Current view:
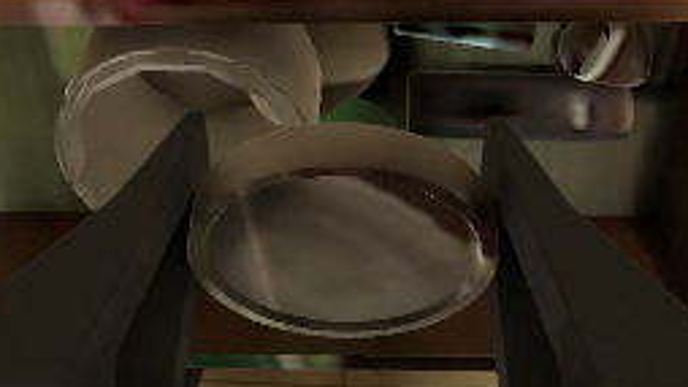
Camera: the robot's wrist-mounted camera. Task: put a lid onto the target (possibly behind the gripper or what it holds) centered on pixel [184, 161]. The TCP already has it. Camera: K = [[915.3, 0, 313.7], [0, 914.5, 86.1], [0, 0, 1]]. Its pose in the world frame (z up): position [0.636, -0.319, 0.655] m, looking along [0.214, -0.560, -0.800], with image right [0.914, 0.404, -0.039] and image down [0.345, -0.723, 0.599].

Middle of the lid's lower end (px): [342, 219]
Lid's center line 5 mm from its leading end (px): [341, 243]
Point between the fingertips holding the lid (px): [344, 136]
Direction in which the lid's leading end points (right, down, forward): [0.04, -0.73, 0.68]
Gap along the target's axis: 13.6 mm
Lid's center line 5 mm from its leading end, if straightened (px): [342, 239]
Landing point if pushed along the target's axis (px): [343, 167]

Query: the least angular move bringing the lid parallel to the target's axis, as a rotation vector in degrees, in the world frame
[-9, -4, 0]

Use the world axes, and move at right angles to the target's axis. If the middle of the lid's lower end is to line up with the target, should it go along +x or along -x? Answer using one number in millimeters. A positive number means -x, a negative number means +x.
27.8

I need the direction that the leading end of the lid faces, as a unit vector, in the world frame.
[-0.07, 0.16, -0.98]

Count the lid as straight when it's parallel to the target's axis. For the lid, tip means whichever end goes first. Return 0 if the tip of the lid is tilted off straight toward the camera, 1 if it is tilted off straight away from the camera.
0

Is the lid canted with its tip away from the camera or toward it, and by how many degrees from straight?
Tip toward the camera, 10°
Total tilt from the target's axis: 10°
